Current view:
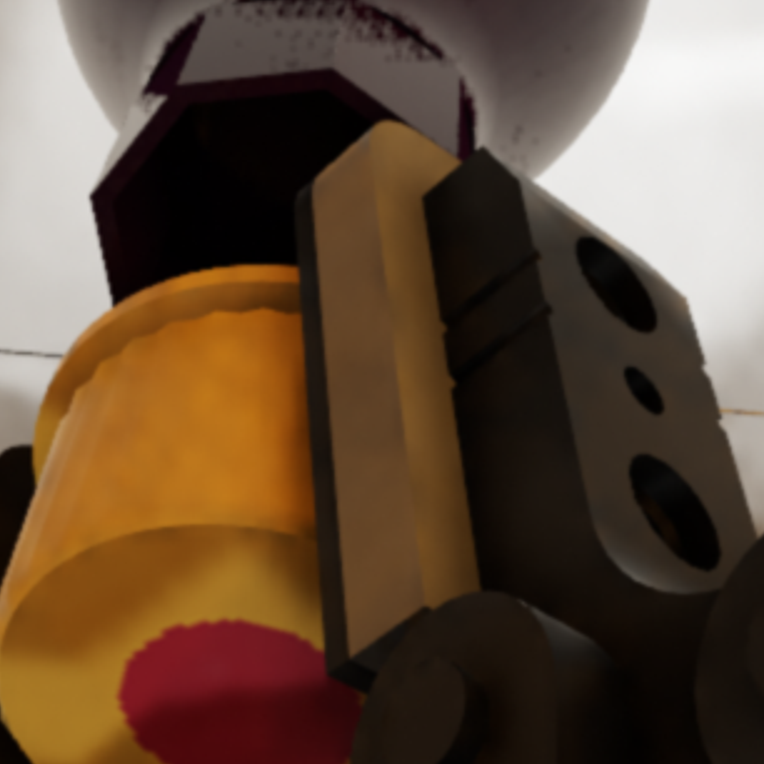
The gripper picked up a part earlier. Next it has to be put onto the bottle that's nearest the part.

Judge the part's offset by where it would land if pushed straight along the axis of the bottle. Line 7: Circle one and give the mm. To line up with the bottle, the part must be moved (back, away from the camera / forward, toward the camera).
Forward, toward the camera, 12.2 mm
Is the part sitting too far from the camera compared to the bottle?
Yes
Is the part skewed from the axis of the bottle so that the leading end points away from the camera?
No
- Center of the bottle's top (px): (283, 248)
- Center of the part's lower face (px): (287, 471)
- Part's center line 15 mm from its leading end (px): (254, 643)
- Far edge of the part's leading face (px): (252, 644)
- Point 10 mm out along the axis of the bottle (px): (267, 319)
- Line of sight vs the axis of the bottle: 26.6°
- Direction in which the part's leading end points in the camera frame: [0.11, -0.53, 0.84]
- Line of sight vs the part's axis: 42.3°
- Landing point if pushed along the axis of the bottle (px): (297, 413)
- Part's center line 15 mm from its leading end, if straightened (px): (263, 613)
